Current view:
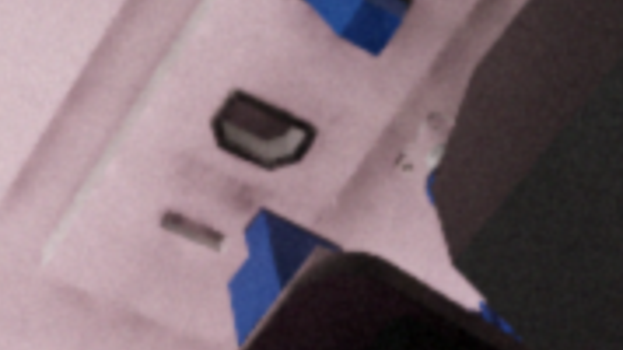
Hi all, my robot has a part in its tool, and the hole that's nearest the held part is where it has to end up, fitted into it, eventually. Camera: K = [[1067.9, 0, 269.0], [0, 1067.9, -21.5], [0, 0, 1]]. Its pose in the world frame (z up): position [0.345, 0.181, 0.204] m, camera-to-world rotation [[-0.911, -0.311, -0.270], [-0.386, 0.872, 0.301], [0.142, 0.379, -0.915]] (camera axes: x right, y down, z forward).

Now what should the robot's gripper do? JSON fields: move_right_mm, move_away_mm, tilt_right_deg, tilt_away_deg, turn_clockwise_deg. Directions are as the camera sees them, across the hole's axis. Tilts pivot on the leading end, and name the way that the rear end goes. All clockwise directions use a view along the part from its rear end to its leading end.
{"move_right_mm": 0.3, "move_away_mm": 5.6, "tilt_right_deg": 0, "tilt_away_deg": 0, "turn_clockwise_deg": -4}
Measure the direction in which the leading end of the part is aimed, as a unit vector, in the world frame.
[0.00, 0.00, -1.00]
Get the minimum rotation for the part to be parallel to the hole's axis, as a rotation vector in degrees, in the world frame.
[0, 0, 0]
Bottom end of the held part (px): [288, 245]
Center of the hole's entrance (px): [260, 133]
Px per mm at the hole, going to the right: 4.6
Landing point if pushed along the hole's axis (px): [253, 112]
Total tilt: 0°
